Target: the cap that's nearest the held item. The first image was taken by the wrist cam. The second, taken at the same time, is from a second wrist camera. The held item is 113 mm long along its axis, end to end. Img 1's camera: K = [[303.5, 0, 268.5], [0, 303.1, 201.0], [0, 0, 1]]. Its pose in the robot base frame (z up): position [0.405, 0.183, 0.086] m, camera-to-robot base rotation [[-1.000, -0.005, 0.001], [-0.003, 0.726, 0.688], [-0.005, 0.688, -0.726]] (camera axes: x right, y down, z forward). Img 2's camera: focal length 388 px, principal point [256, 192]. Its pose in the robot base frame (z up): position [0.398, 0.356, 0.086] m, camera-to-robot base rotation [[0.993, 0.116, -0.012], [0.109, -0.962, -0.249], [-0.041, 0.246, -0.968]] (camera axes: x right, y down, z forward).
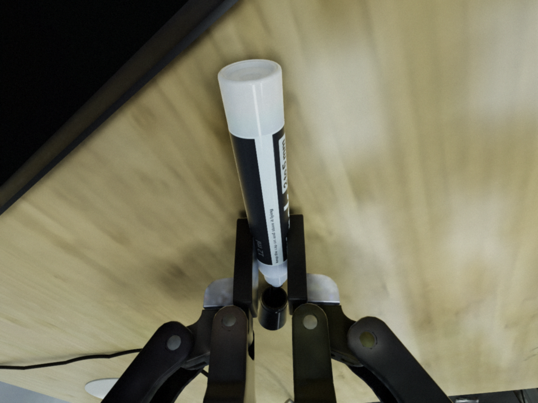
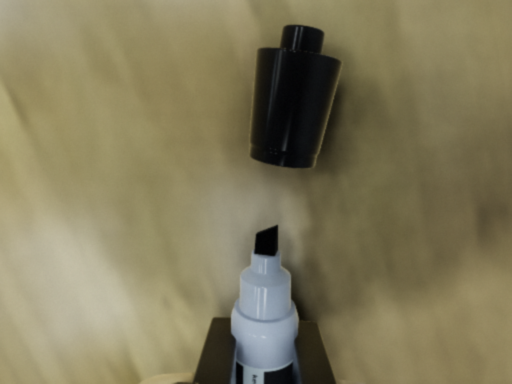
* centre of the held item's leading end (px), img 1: [276, 288]
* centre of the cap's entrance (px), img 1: [274, 297]
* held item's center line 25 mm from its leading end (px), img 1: [272, 260]
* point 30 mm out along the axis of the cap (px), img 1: [277, 266]
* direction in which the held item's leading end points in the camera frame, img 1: [0.09, 0.73, 0.68]
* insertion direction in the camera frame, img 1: [-0.04, 0.72, 0.69]
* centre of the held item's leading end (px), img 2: [270, 225]
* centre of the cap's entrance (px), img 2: [281, 160]
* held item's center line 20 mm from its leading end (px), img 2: [268, 303]
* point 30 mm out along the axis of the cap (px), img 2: [261, 279]
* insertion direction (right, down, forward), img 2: [0.15, -0.96, -0.25]
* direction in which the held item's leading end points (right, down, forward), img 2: [0.02, -0.97, -0.25]
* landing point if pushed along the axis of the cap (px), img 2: [281, 163]
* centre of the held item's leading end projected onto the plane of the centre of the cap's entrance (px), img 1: [274, 302]
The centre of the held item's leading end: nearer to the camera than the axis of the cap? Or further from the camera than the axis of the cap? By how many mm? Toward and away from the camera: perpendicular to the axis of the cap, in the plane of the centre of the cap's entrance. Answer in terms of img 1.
3.1 mm nearer
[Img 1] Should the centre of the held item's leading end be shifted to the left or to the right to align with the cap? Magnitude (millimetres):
0.4 mm left
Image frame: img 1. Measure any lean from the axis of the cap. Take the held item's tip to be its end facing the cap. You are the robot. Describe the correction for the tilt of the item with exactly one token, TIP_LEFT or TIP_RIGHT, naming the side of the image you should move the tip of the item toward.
TIP_LEFT
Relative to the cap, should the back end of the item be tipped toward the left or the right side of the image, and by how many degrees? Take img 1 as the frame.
Toward the right side, 7.7 degrees
